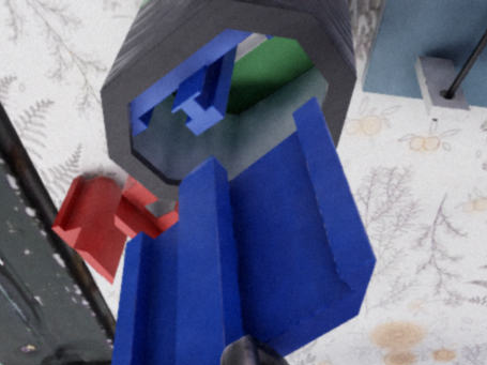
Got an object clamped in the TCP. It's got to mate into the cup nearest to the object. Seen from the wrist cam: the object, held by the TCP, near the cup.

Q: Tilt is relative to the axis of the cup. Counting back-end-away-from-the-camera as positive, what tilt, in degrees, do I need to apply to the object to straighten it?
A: 6.5 degrees

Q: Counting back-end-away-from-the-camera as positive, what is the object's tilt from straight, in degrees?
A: -6.5 degrees

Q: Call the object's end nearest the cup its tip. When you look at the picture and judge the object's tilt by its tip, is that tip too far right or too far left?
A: The tip is too far left.

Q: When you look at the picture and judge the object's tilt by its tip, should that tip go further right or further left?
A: The tip should go further right.

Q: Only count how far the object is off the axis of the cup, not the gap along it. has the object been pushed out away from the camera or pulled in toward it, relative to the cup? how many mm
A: pulled in toward the camera, 11.9 mm

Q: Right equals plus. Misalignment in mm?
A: 2.2 mm

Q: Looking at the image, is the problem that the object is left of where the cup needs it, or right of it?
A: It's right of it.

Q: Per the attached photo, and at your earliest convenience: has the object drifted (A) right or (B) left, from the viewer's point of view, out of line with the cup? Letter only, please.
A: A
